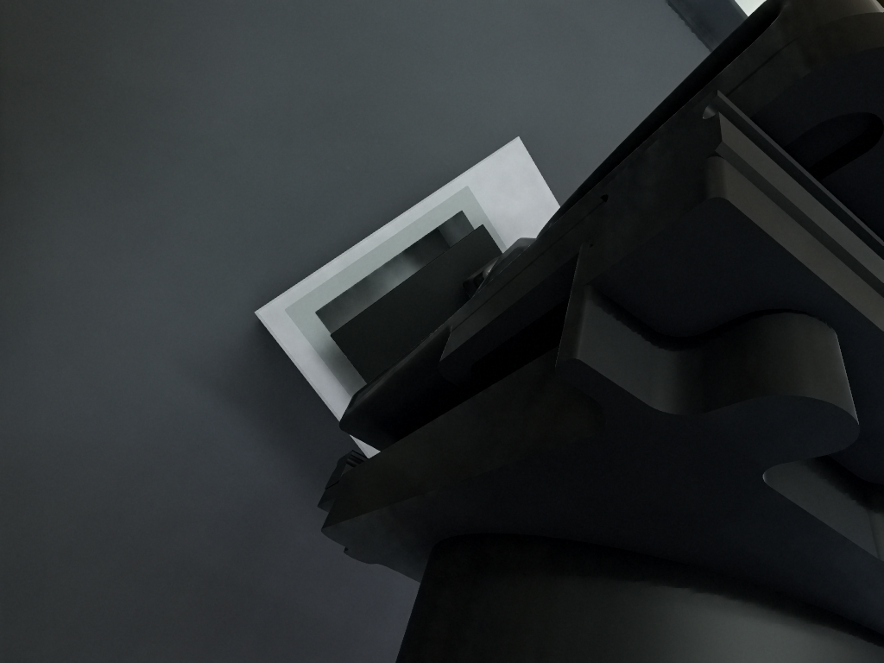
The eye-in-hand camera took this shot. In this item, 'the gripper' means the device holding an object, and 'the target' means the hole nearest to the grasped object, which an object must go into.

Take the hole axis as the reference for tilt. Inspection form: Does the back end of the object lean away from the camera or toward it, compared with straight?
The back end leans 4.4° toward the camera.

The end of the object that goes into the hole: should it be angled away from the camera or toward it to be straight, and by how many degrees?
Toward the camera, 4.4°

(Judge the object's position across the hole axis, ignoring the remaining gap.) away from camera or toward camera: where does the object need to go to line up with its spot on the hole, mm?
toward camera, 2.3 mm
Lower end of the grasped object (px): [455, 342]
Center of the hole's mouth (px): [436, 322]
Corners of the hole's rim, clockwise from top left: [314, 312], [462, 209], [539, 331], [410, 440]
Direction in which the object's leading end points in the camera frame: [-0.27, 0.01, 0.96]
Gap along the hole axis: 14.9 mm
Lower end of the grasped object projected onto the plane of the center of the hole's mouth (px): [442, 341]
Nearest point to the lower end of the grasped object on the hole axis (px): [449, 321]
